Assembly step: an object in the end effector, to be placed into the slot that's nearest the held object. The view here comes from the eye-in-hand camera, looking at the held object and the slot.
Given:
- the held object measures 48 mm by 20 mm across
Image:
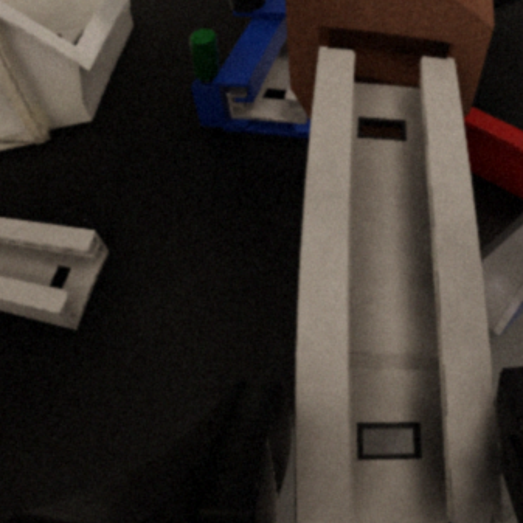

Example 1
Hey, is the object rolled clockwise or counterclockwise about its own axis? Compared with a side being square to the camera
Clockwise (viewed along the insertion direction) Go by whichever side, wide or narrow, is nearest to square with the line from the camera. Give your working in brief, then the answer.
Across its leading end, its midline runs from (318, 66) to (448, 77)
Square to the camera, that would run from (318, 73) to (449, 70)
So it's rolled about 8° clockwise
So: clockwise
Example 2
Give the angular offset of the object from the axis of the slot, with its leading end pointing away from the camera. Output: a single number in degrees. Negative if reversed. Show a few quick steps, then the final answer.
Leading end at (384, 70)
50 mm back along its center line: (385, 179)
If it were straight, that would be at (361, 167)
The difference has a component of 8.4 px away from the camera
At about 2.18 px/mm, that's 8.4 / 2.18 = 3.9 mm
Its back end leans asin(3.9 / 50) = 4° that way, so its leading end points toward the camera
So: -4
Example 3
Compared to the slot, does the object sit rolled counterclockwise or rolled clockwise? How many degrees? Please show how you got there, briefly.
Across its leading end, its midline runs from (318, 66) to (448, 77)
Matched to the slot, that would run from (318, 69) to (448, 74)
So it's rolled about 3° clockwise
So: clockwise, 3°
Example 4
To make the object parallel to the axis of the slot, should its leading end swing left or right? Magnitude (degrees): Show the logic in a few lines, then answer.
Leading end at (384, 70)
50 mm back along its center line: (385, 179)
If it were straight, that would be at (361, 167)
The difference has a component of 26.5 px right
At about 3.29 px/mm, that's 26.5 / 3.29 = 8.1 mm
Its back end leans asin(8.1 / 50) = 9° that way, so its leading end points left
So: right, 9°
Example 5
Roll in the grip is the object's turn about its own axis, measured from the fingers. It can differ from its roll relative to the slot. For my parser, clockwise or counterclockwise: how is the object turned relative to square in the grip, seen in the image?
clockwise
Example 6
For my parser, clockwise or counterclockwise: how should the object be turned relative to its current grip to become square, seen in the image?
counterclockwise
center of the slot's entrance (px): (383, 56)
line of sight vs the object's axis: 42°
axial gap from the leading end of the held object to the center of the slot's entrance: 9.3 mm
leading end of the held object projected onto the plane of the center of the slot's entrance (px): (387, 57)
